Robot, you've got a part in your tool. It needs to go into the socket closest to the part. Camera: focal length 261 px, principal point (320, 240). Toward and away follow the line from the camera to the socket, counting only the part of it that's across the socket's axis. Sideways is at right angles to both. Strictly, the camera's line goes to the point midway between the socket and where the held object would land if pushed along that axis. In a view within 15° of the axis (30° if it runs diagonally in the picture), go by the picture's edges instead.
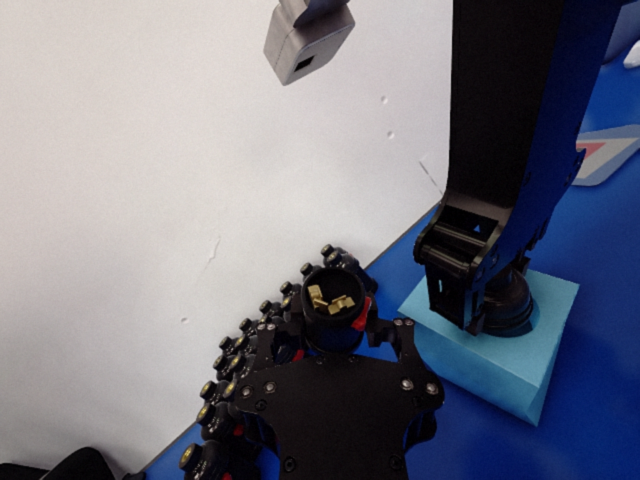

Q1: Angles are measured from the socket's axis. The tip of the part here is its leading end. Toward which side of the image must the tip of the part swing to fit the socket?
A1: Left
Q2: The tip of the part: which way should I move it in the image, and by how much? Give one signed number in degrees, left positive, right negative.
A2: 5°
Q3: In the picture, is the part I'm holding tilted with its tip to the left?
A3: No
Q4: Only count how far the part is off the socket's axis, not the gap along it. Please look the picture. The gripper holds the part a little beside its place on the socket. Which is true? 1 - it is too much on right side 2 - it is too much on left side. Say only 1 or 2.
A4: 2
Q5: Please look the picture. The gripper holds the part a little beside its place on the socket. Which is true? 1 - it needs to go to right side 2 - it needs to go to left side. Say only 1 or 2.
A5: 1
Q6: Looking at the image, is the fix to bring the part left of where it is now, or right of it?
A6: The fix is to bring it right.
